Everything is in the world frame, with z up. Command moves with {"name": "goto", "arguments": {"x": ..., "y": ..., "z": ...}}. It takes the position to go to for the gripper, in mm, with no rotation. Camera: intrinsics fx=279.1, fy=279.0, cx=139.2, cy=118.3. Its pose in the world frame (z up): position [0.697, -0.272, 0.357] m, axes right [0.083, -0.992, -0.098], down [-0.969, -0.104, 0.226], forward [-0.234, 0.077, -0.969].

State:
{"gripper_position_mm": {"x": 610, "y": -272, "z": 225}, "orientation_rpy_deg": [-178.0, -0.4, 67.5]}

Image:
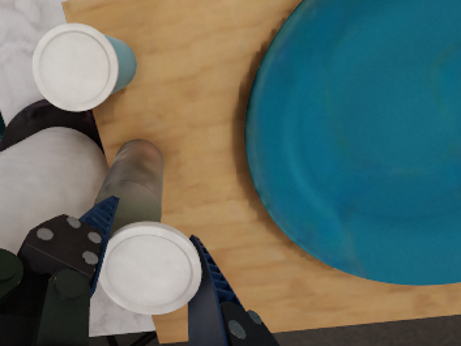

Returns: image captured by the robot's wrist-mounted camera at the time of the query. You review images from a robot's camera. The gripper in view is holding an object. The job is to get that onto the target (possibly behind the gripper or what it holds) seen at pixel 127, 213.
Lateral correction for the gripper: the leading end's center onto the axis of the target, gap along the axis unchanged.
{"name": "goto", "arguments": {"x": 609, "y": -257, "z": 225}}
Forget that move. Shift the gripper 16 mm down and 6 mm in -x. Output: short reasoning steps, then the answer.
Now at {"x": 610, "y": -272, "z": 225}
Move by {"x": -6, "y": 0, "z": -16}
x: 610 - 6 = 604
y: -272 + 0 = -272
z: 225 - 16 = 209
Answer: {"name": "goto", "arguments": {"x": 604, "y": -272, "z": 209}}
